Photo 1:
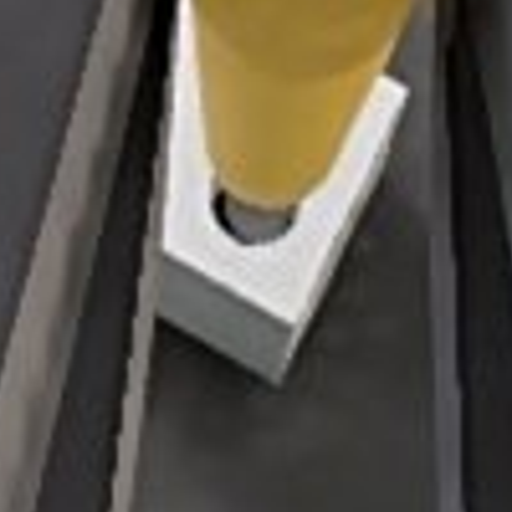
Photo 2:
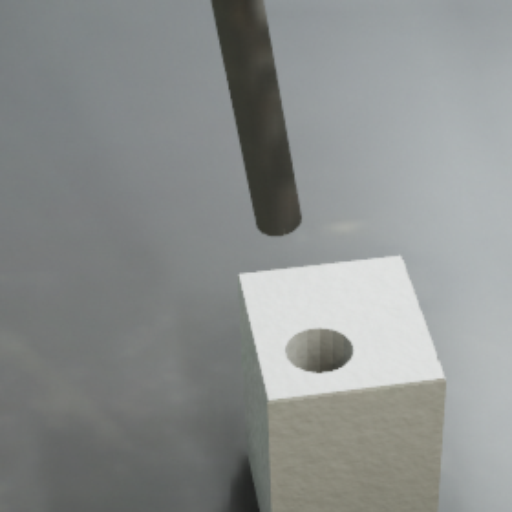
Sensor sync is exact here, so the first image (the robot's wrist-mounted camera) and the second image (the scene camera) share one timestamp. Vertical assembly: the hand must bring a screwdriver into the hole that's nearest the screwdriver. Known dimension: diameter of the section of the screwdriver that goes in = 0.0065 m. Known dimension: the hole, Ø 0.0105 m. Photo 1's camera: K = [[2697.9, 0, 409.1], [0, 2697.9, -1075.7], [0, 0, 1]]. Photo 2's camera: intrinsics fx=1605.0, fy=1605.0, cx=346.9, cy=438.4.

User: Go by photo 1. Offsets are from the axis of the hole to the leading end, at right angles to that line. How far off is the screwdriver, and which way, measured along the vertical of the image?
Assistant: 7 mm toward the bottom
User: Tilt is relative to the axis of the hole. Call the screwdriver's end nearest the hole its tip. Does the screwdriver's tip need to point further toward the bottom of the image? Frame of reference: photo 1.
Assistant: Yes
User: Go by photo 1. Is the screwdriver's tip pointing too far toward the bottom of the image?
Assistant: No
